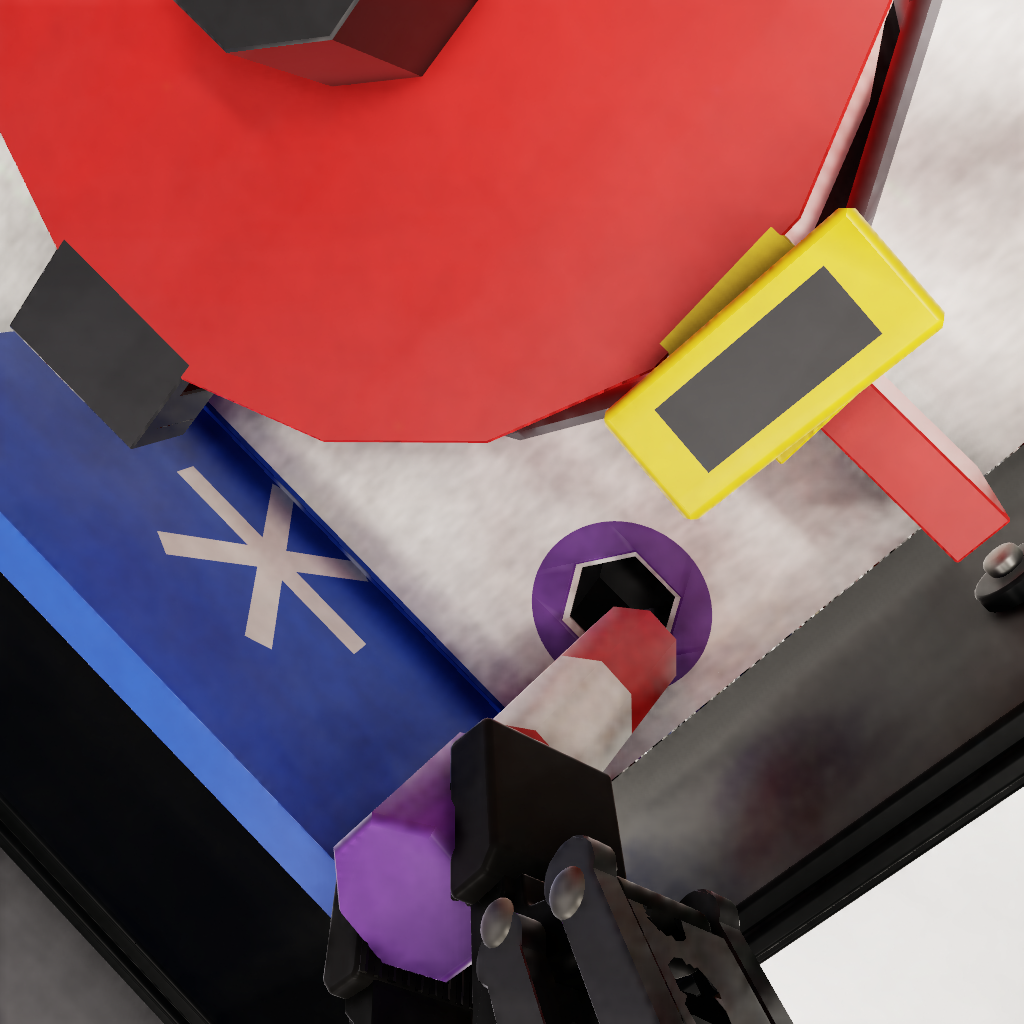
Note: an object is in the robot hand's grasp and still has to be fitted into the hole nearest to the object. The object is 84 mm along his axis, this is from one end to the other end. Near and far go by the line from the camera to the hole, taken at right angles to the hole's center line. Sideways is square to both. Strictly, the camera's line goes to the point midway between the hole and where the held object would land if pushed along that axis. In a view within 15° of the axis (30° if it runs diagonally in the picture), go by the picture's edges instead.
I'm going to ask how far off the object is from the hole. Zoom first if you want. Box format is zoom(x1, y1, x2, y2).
zoom(480, 490, 780, 790)
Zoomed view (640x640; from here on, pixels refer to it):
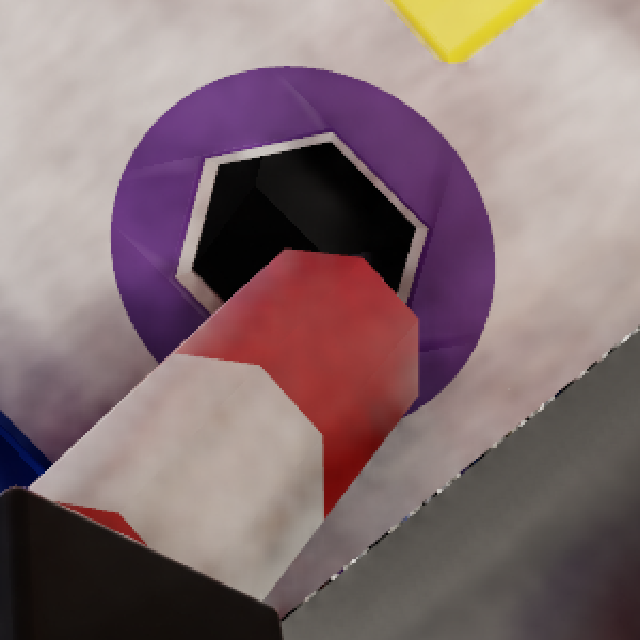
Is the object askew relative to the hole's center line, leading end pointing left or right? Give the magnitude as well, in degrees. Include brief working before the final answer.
Leading end at [359, 305]
30 mm back along its center line: [229, 449]
If it were straight, that would be at [286, 451]
The difference has a component of 50.6 px left
At about 14.21 px/mm, that's 50.6 / 14.21 = 3.6 mm
Its back end leans asin(3.6 / 30) = 7° that way, so its leading end points right
=> 7° right
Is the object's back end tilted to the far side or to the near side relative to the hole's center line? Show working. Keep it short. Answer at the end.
If it were straight, the object would be seen about 23° from end-on
It's seen about 28° from end-on
Its back end leans 28 - 23 = 5° to the far side, so its leading end points to the near side
=> Far side
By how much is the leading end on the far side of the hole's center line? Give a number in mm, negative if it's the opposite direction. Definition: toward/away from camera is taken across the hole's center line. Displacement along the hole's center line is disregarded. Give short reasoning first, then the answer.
Leading end at [359, 305], hole at [298, 256]
Gap along the axis ≈ 1.2 mm
Pushed straight in, it lands at [362, 300]
Its miss has a component of 7.2 px to the far side
Scale that way ≈ 10.97 px/mm
Offset = 7.2 / 10.97 = 0.7 mm
=> +0.7
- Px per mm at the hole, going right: 11.9
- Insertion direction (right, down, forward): [0.30, -0.24, 0.93]
